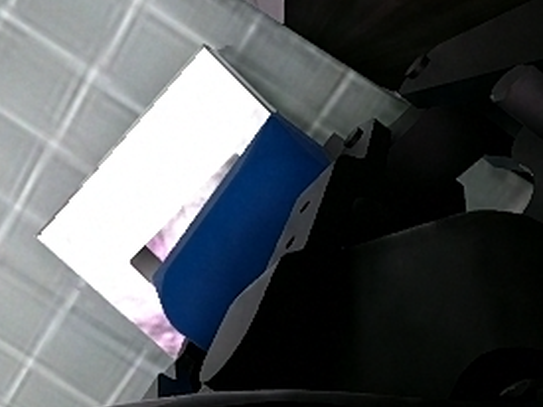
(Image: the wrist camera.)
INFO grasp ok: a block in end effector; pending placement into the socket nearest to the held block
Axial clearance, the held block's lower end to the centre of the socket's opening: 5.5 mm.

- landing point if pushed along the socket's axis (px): [289, 223]

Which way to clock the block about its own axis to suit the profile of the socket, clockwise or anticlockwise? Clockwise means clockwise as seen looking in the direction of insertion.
clockwise

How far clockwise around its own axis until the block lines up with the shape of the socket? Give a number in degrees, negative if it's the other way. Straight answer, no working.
+7.8
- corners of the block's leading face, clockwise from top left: [273, 109], [411, 212], [305, 333], [176, 241]

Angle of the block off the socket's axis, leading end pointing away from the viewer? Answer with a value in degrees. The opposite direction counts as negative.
+0.2
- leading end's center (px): [290, 227]

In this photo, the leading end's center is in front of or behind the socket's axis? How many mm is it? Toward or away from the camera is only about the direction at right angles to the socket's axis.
in front, 20.0 mm

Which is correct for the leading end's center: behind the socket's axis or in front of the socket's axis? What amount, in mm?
in front, 20.0 mm
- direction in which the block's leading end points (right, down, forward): [0.09, -0.21, 0.97]

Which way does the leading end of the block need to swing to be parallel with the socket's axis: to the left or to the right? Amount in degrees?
0.0 degrees
